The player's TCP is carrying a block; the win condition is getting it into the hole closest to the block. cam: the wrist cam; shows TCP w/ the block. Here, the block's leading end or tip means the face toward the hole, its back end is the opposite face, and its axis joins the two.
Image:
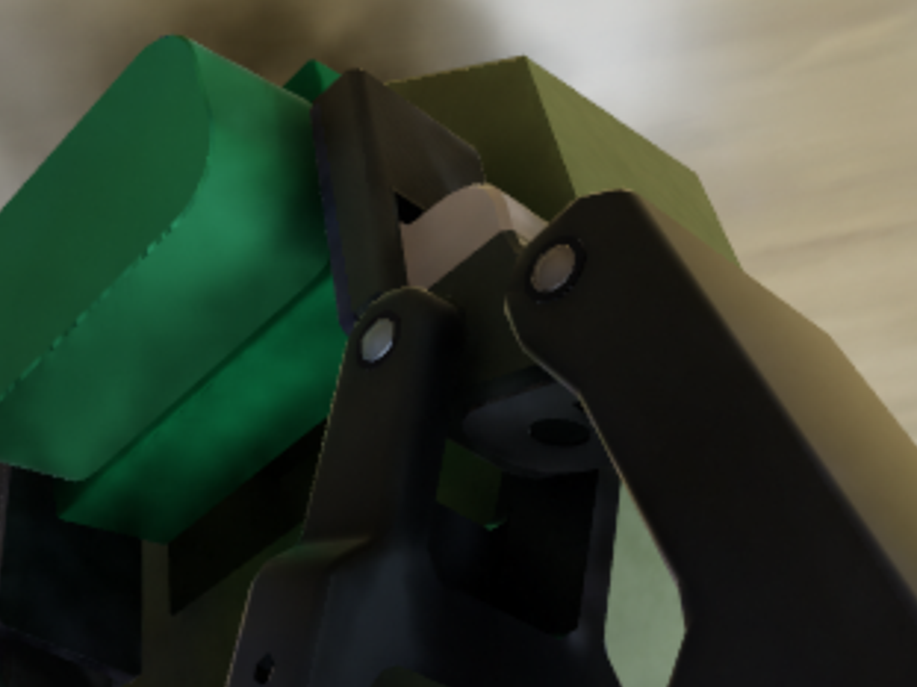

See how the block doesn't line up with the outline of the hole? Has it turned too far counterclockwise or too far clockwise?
counterclockwise
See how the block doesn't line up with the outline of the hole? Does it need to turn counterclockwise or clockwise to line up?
clockwise
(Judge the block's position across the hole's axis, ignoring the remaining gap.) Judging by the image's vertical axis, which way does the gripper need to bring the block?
Down
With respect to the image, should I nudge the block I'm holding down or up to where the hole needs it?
down
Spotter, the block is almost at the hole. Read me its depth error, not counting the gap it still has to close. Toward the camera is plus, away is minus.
-4.1 mm
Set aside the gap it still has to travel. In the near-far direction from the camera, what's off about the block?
It's too far from the camera.
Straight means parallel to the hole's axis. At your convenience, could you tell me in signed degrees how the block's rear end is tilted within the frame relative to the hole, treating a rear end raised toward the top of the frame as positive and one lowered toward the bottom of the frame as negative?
-4°
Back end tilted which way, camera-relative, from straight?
Toward the camera.
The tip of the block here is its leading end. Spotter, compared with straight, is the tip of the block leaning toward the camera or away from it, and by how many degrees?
Away from the camera, 8°
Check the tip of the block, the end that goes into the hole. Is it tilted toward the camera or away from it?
Away from it
